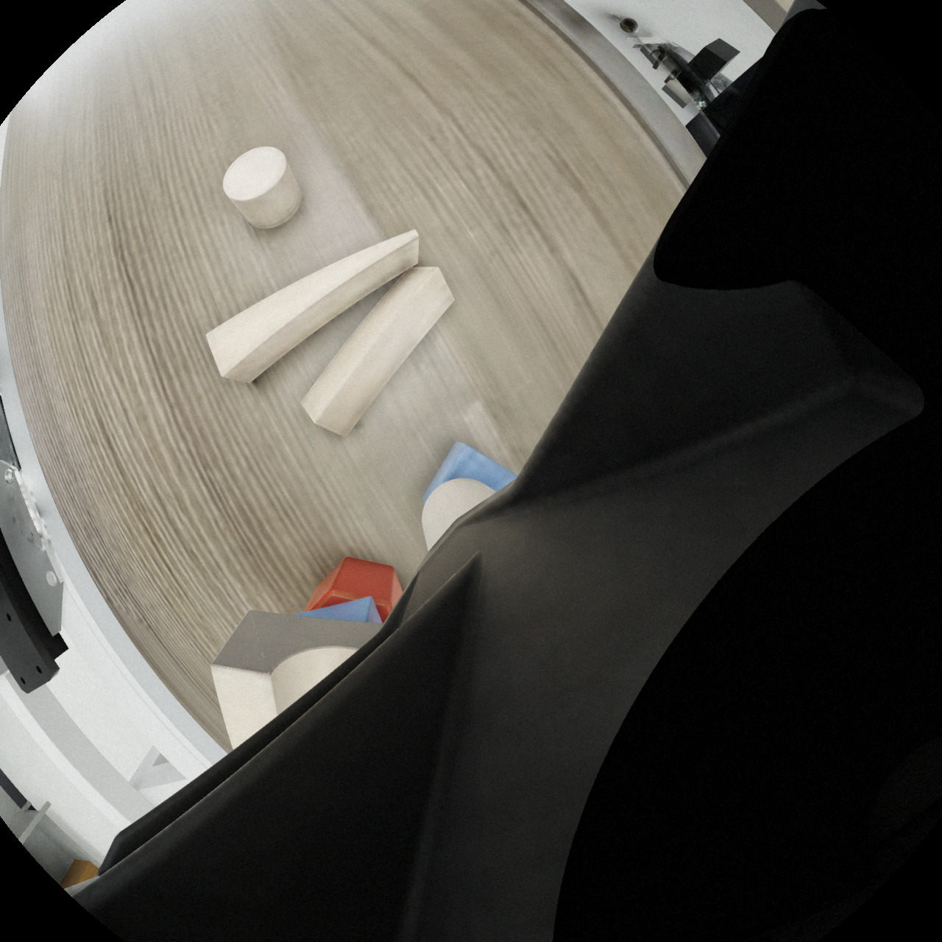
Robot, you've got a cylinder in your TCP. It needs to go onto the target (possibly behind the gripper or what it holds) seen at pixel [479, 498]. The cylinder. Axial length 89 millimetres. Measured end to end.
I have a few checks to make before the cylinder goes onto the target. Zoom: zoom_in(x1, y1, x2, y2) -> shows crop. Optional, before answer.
zoom_in(320, 350, 590, 620)
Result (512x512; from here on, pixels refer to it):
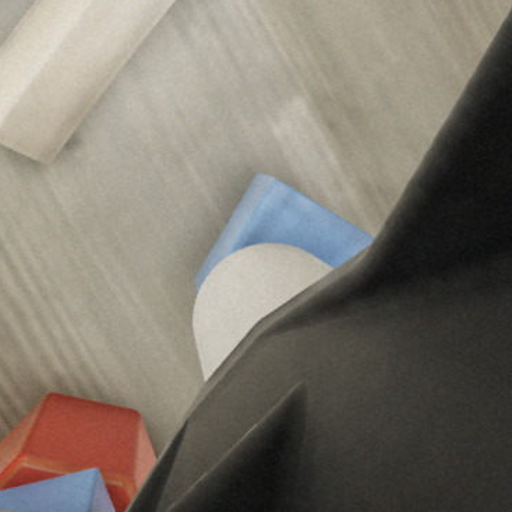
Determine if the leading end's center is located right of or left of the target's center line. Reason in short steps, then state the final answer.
Leading end at (270, 319), target at (301, 281)
Gap along the axis ≈ 2.1 mm
Pushed straight on, it lands at (268, 317)
Its miss has a component of 32.6 px left
Scale that way ≈ 5.19 px/mm
Offset = 32.6 / 5.19 = 6.3 mm
So: Left
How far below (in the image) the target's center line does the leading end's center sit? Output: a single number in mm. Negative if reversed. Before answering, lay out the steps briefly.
Leading end at (270, 319), target at (301, 281)
Gap along the axis ≈ 2.1 mm
Pushed straight on, it lands at (268, 317)
Its miss has a component of 34.8 px down in the image
Scale that way ≈ 5.13 px/mm
Offset = 34.8 / 5.13 = 6.8 mm
So: 6.8
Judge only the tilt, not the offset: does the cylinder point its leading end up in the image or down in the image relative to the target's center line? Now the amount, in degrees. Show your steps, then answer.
Leading end at (270, 319)
10 mm back along its center line: (278, 331)
If it were straight, that would be at (277, 332)
The difference has a component of 0.9 px up in the image
At about 5.51 px/mm, that's 0.9 / 5.51 = 0.2 mm
Its back end leans asin(0.2 / 10) = 1° that way, so its leading end points down in the image
So: Down, 1°
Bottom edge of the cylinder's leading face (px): (270, 393)
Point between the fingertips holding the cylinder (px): (348, 423)
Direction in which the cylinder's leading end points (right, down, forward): [-0.17, -0.10, 0.98]
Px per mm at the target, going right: 5.2
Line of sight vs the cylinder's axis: 15°
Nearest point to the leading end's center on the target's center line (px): (303, 283)
